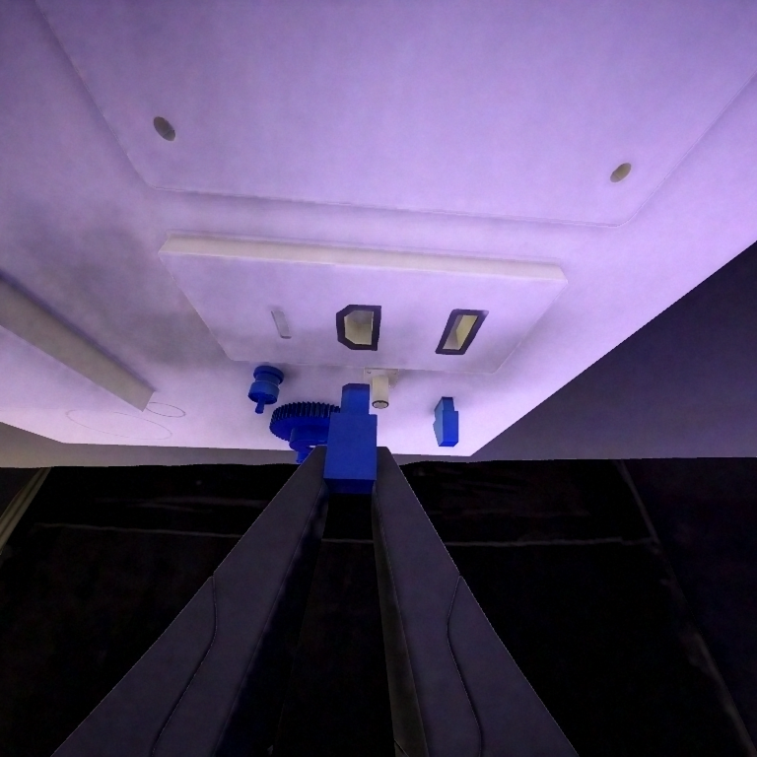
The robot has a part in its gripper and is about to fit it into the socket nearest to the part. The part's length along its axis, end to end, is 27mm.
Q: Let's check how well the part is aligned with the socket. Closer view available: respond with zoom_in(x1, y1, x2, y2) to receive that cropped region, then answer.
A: zoom_in(180, 270, 470, 560)
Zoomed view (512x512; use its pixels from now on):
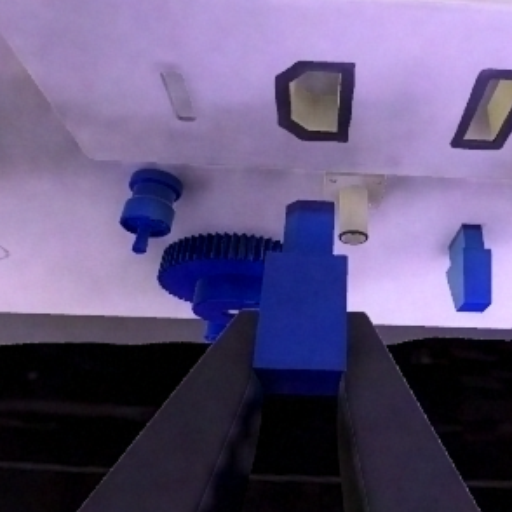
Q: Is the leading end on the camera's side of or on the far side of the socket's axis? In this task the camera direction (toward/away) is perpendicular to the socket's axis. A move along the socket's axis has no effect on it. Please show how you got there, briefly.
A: Leading end at (309, 223), socket at (314, 105)
Gap along the axis ≈ 26.4 mm
Pushed straight in, it lands at (317, 111)
Its miss has a component of 6.5 px away from the camera
Scale that way ≈ 3.29 px/mm
Offset = 6.5 / 3.29 = 2.0 mm
So: far side
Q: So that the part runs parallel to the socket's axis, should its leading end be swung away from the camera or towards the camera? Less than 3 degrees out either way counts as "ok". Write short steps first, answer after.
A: If it were straight, the part would be seen about 62° from end-on
It's seen about 62° from end-on
Its tail end leans 62 - 62 = 0°
So: ok
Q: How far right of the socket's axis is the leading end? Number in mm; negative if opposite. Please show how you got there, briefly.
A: Leading end at (309, 223), socket at (314, 105)
Gap along the axis ≈ 26.4 mm
Pushed straight in, it lands at (317, 111)
Its miss has a component of 3.2 px right
Scale that way ≈ 4.86 px/mm
Offset = 3.2 / 4.86 = 0.7 mm
So: +0.7
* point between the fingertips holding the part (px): (313, 321)
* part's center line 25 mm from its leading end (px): (300, 371)
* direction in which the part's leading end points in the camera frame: [0.01, -0.85, 0.53]
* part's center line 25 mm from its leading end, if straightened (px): (300, 371)
